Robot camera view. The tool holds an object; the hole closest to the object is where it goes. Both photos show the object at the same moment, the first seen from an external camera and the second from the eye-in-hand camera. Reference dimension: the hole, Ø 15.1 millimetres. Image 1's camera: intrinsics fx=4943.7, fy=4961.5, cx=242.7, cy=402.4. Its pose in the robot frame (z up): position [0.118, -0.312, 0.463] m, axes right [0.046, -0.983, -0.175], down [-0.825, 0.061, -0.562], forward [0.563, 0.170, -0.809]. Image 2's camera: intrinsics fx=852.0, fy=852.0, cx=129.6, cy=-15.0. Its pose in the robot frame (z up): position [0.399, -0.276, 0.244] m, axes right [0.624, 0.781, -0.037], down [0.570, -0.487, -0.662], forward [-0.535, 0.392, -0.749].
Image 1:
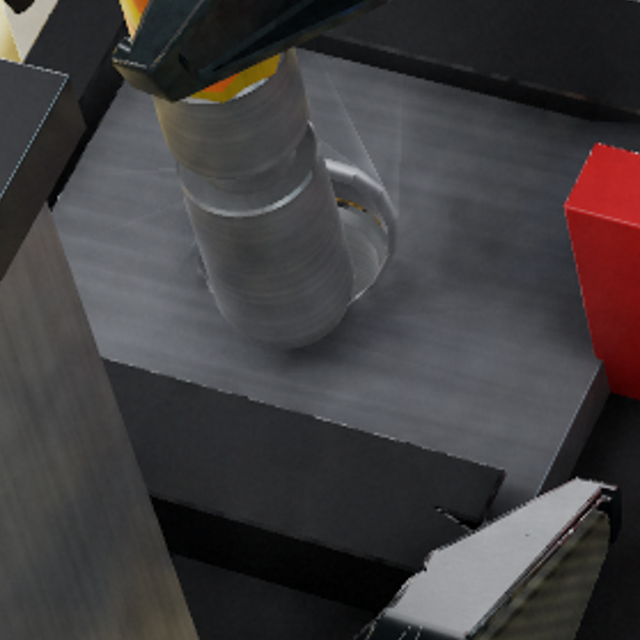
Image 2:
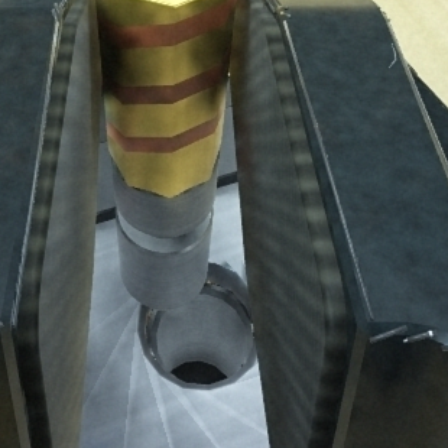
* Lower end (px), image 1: x=290, y=302
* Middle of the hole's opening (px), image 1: x=297, y=239
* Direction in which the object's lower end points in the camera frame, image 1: [0.18, 0.57, 0.80]
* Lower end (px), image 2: x=163, y=274
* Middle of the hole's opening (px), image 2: x=200, y=323
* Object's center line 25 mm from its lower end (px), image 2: x=164, y=189
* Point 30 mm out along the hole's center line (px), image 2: x=207, y=223
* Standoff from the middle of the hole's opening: 1.7 mm
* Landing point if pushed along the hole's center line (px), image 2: x=163, y=279
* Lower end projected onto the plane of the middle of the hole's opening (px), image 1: x=293, y=313
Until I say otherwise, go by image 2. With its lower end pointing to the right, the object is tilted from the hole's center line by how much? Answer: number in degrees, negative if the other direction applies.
-1
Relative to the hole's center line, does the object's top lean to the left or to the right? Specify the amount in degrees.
1° right
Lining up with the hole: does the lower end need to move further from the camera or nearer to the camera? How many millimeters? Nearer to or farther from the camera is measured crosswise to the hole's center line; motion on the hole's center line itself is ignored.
5.8 mm nearer
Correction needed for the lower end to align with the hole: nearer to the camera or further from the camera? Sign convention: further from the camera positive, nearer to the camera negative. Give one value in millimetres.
-5.8
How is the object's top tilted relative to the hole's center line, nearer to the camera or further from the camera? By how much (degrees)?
0°
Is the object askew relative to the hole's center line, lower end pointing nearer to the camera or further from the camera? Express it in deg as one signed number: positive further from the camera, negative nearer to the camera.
0
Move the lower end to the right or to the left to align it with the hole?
Right
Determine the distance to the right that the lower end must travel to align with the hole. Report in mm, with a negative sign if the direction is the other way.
5.2
